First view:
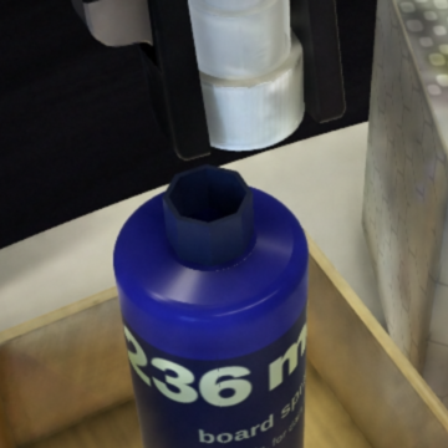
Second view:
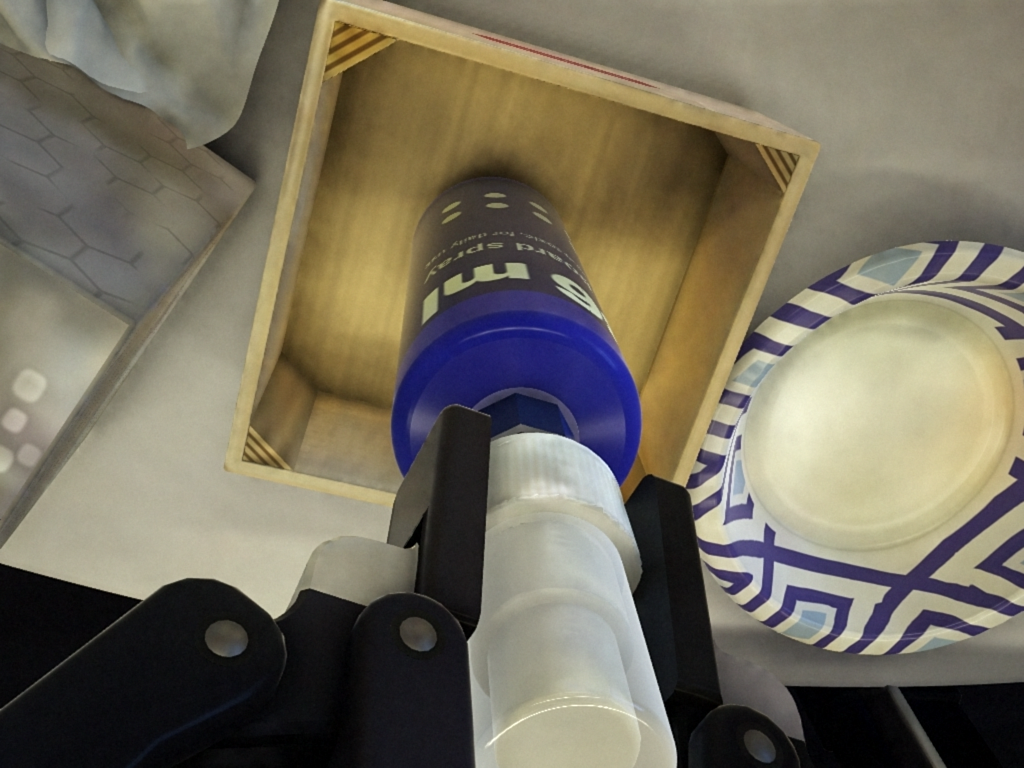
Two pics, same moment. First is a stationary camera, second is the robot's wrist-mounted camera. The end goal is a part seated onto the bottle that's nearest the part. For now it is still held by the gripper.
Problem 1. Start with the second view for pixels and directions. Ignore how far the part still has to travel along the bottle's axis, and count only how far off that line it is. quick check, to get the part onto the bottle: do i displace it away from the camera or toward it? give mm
away from the camera, 11.9 mm
